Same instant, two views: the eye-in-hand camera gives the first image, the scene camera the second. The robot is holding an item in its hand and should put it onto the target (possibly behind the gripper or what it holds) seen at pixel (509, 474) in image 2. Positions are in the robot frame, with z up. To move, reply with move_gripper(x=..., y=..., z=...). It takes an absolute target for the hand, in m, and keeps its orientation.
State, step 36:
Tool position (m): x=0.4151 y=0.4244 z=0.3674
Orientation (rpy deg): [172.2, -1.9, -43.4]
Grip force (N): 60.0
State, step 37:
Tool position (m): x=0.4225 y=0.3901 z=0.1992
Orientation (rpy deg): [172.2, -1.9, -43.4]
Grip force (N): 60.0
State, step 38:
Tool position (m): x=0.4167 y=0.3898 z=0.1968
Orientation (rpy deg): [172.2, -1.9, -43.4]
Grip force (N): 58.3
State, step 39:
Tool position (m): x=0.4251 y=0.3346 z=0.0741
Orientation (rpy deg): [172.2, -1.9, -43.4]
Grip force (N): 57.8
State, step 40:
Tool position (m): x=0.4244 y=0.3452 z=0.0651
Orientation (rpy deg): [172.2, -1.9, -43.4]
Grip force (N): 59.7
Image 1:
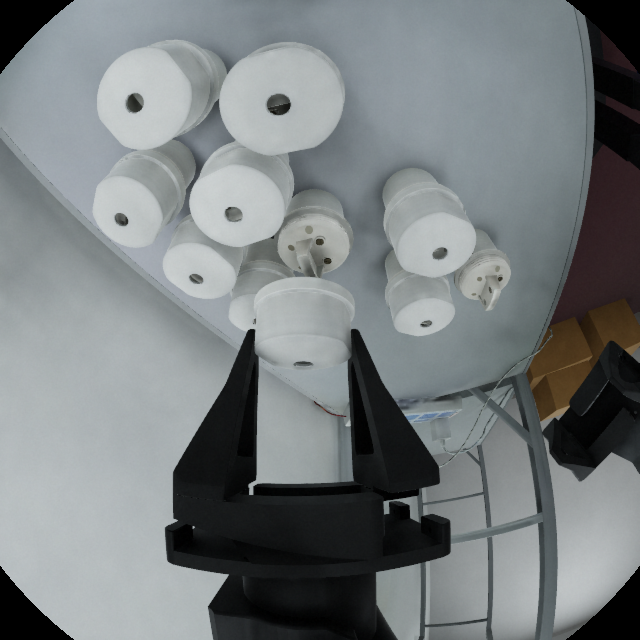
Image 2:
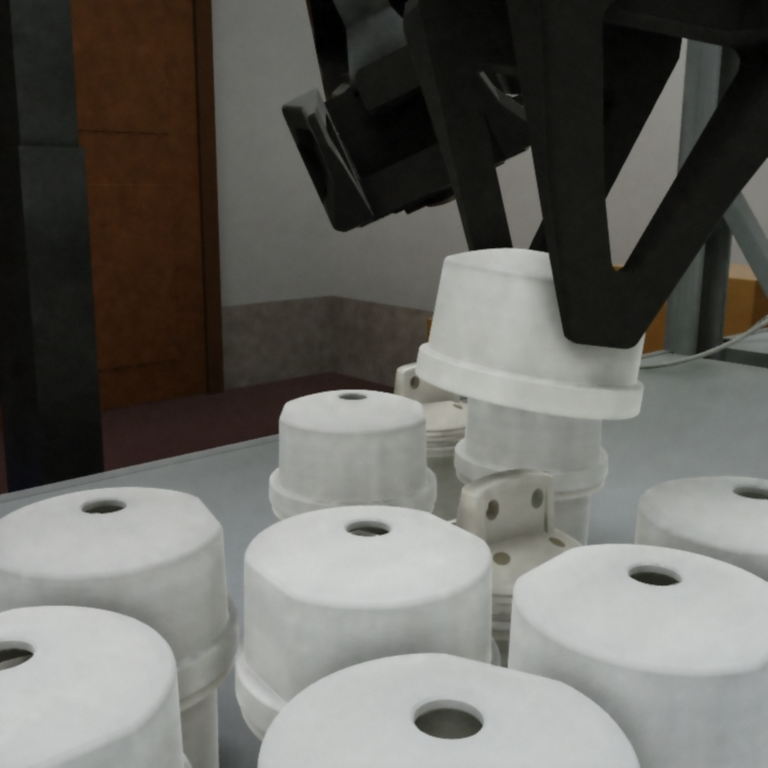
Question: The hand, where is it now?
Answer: x=0.4244 y=0.3452 z=0.0651

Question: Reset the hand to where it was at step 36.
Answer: move_gripper(x=0.4151, y=0.4244, z=0.3674)

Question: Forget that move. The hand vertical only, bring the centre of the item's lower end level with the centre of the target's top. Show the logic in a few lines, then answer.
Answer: Now at x=0.4244 y=0.3452 z=0.0651
Move by x=0.0000 y=0.0000 z=-0.0203
x: 0.4244 + 0.0000 = 0.4244
y: 0.3452 + 0.0000 = 0.3452
z: 0.0651 - 0.0203 = 0.0448
So: move_gripper(x=0.4244, y=0.3452, z=0.0448)
